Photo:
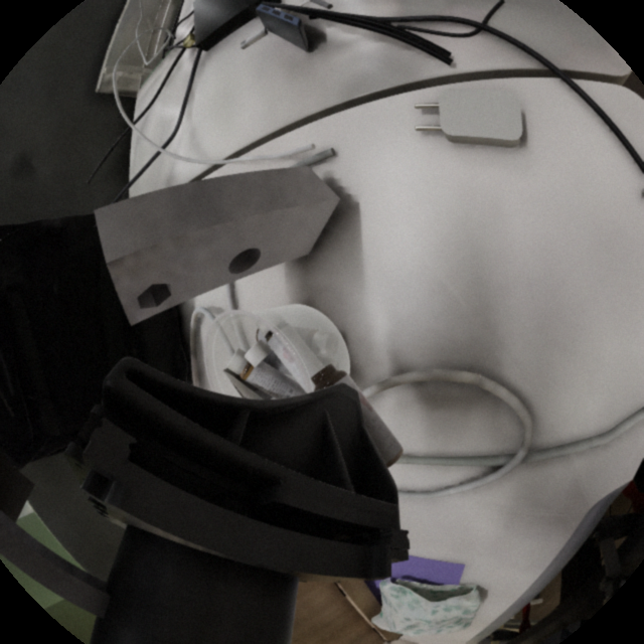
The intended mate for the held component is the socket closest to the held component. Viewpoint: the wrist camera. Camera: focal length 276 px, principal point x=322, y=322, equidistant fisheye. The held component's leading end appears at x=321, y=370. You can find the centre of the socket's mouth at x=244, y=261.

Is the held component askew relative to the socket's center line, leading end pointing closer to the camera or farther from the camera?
farther

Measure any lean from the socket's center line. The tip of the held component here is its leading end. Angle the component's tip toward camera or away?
toward
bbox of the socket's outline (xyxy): [228, 248, 260, 273]
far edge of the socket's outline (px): x=249, y=268
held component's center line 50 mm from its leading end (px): x=370, y=436
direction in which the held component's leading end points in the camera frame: [-0.59, -0.79, 0.20]
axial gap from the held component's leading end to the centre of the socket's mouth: 87.2 mm
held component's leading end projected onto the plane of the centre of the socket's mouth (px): x=246, y=262
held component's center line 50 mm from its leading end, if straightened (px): x=369, y=436
